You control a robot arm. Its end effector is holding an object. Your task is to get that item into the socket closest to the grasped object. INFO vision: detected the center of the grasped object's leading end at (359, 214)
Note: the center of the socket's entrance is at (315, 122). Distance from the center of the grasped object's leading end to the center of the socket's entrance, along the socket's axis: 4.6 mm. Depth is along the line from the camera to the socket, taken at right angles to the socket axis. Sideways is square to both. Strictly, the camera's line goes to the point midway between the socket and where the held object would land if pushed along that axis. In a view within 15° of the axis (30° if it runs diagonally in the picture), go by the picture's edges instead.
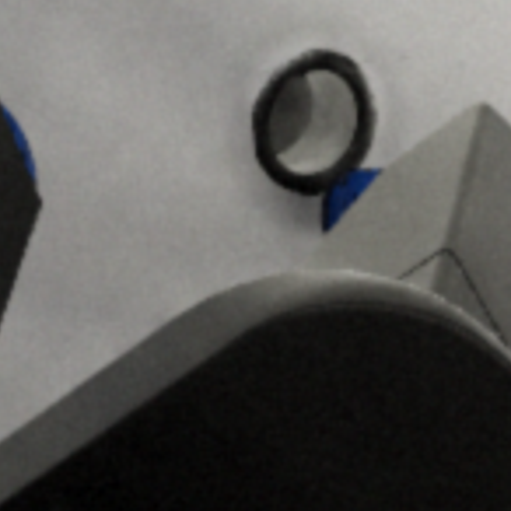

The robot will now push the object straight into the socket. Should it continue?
Not yet. Swing the object's rear end 10 degrees toward the bottom of the picture and 4 degrees away from the viewer, pivoting on its leading end. Move the object 6.1 mm toward the top of the picture and 4.7 mm toward the viewer. Then guide it straight in.
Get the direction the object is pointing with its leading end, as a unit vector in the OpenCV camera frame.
[-0.55, 0.11, 0.83]
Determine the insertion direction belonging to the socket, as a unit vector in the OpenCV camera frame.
[-0.56, -0.07, 0.83]
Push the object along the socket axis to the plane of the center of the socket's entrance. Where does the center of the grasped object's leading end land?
(332, 204)
